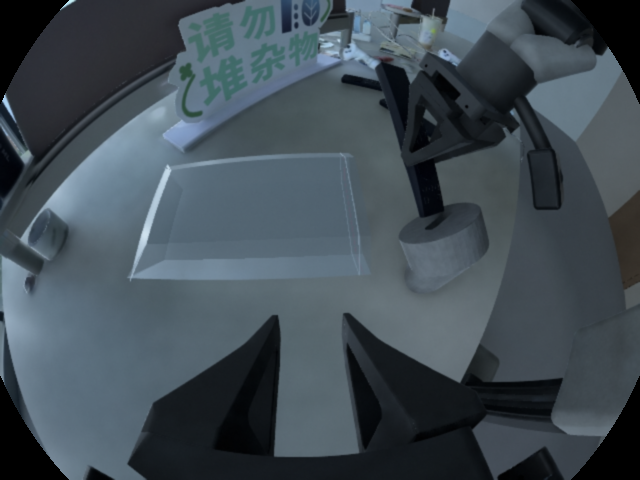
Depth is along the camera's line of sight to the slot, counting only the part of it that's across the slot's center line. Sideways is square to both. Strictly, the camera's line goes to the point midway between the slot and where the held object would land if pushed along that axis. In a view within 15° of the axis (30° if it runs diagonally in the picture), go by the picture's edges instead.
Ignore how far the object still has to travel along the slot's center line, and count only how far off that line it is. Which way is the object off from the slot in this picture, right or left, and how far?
Left, 4.6 mm
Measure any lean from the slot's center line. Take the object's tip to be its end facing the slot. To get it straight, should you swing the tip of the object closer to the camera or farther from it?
farther
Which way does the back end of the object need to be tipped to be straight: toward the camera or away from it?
The back end needs to be tipped toward the camera.
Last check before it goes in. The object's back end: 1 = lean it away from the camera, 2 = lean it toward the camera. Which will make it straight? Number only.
2
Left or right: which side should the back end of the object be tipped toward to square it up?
Left
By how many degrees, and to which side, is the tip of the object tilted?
9.8° to the left
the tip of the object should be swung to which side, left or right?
right
